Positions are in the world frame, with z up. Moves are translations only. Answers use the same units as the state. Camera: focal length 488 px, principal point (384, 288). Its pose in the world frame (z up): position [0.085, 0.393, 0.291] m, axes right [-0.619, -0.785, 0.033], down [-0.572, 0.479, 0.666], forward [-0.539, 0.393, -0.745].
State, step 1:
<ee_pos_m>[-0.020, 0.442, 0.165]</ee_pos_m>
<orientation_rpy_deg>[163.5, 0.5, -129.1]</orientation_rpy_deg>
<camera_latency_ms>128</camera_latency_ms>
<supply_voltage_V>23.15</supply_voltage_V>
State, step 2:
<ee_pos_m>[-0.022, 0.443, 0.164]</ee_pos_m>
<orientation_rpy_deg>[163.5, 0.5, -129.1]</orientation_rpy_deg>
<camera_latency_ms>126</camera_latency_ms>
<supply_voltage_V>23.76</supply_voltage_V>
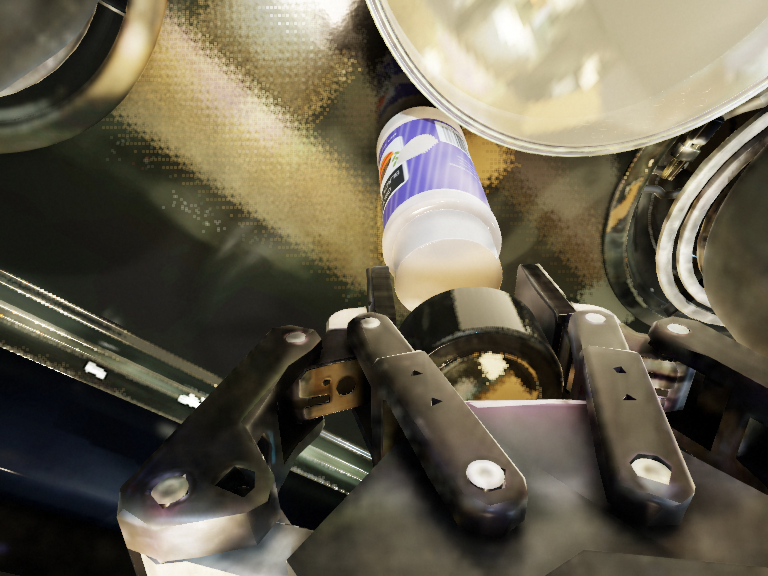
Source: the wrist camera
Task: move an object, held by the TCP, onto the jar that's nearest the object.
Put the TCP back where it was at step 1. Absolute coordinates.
[-0.020, 0.442, 0.165]

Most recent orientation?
[163.5, 0.5, -129.1]

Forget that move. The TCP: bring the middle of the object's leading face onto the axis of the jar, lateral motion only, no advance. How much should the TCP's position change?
[-0.001, 0.002, 0.000]
